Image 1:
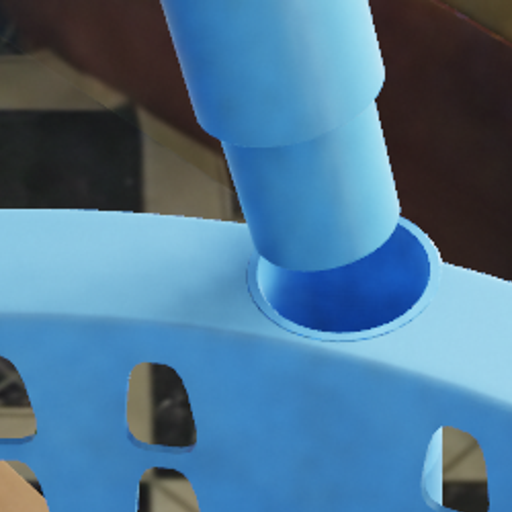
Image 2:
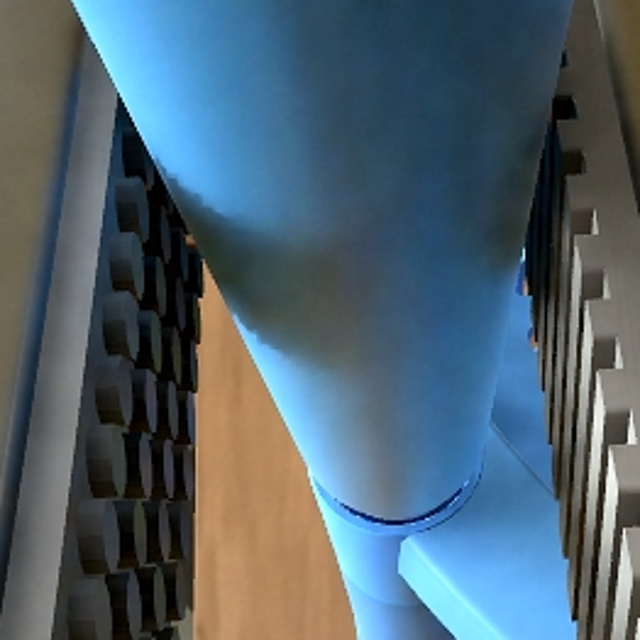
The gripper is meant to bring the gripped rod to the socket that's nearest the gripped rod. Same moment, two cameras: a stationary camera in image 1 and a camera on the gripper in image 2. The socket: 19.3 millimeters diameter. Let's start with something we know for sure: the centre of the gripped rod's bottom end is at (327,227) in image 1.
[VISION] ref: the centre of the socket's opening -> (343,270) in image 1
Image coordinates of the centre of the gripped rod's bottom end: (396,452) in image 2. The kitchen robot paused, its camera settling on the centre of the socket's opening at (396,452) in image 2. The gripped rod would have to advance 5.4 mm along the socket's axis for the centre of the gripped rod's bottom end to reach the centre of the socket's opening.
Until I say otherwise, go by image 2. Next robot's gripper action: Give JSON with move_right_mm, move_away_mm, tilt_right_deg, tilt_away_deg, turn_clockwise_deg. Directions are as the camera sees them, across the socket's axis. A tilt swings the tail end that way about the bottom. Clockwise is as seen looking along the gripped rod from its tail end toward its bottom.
{"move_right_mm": 0.0, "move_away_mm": 2.3, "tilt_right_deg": 0, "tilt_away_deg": 14, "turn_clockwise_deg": 0}
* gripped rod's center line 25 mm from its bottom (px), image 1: (276,40)
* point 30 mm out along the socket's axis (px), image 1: (332,70)
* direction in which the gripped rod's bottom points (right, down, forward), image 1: [0.17, 0.77, 0.61]
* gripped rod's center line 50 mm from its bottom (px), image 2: (383,356)
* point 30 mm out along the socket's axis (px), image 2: (378,343)
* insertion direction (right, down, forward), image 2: [0.03, 0.38, 0.92]
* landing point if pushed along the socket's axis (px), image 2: (399,469)
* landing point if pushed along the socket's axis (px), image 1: (329,261)
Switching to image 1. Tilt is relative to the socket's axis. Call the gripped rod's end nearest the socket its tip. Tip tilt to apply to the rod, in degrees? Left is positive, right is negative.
+10°
